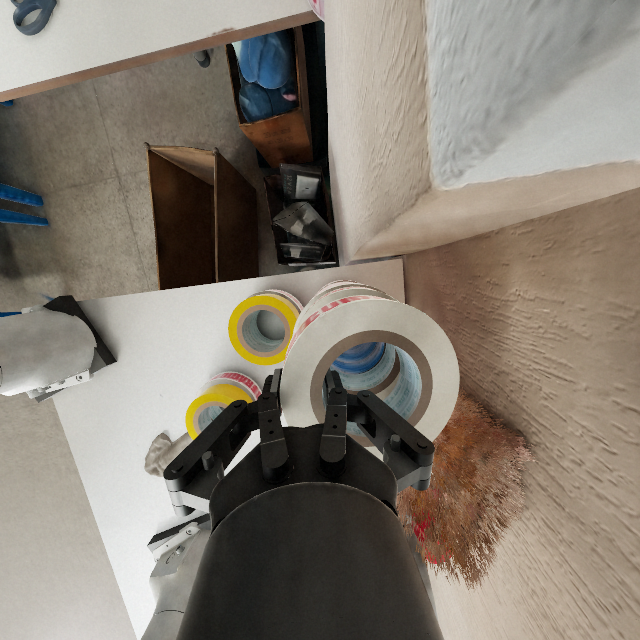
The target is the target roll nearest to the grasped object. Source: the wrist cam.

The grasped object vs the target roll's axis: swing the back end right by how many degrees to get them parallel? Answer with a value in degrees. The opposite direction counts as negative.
-7

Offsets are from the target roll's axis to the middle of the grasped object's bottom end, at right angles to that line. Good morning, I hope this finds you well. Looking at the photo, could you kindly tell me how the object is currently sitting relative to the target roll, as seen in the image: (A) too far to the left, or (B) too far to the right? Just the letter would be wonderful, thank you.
A

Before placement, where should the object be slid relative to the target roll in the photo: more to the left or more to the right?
It should be slid more to the right.

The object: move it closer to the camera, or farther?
Closer

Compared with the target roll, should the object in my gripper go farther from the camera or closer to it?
It should go closer to the camera.
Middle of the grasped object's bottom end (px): x=359, y=370
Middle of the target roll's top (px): x=357, y=355
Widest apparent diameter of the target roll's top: 134 px
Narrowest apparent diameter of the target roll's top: 127 px
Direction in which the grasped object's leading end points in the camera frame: [-0.08, -0.18, 0.98]

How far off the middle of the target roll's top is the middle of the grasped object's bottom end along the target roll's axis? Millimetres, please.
Unclear from this far: about 17 to 43 mm. A closer look would settle it.
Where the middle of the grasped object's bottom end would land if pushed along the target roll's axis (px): x=356, y=359
